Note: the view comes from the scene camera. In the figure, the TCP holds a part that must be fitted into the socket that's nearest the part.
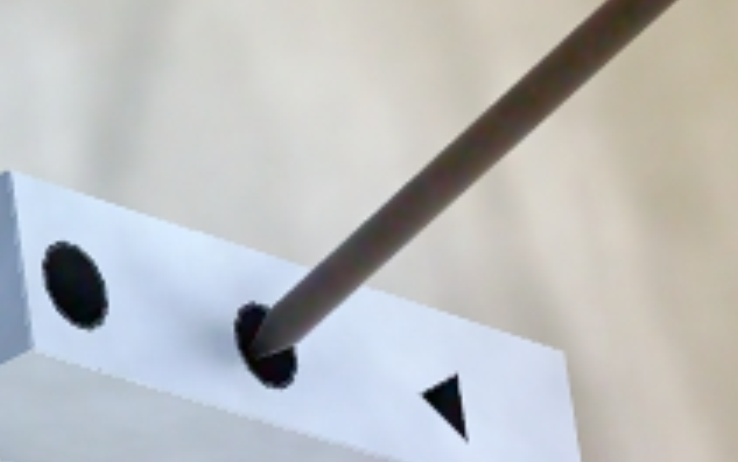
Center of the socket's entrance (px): (266, 345)
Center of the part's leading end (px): (253, 353)
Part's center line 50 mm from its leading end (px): (428, 194)
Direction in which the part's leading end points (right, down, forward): [-0.34, 0.32, 0.88]
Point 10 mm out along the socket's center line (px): (332, 314)

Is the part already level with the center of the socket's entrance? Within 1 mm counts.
Yes
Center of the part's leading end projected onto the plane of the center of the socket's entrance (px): (250, 355)

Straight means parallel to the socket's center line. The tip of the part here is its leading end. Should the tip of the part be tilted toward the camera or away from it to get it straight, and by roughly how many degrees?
Toward the camera, 25.4°

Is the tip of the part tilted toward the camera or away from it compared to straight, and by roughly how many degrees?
Away from the camera, 25.4°

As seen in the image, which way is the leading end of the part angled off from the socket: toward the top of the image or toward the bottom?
bottom

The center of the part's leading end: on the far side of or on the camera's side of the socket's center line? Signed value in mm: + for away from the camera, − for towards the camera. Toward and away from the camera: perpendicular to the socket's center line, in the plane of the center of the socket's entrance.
-3.4
